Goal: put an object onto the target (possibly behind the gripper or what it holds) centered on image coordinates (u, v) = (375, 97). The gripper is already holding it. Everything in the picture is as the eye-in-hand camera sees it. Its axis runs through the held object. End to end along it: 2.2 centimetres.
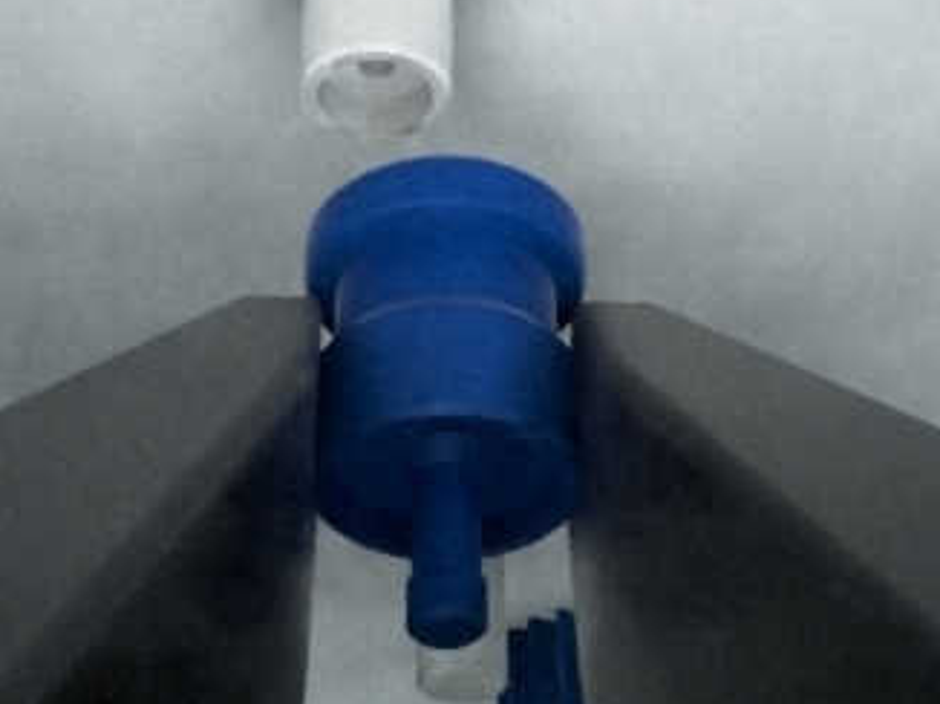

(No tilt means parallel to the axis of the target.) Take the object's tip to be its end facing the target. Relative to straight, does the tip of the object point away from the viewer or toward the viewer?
away
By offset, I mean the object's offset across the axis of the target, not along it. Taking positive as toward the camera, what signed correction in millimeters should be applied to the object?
+2.4 mm
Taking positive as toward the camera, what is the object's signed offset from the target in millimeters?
-2.4 mm
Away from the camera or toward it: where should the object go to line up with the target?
Toward it
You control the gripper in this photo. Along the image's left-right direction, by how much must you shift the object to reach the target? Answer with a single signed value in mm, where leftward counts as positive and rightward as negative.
+3.8 mm
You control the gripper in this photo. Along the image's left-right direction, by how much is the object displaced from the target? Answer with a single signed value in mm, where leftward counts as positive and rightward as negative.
-3.8 mm
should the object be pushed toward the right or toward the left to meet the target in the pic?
toward the left
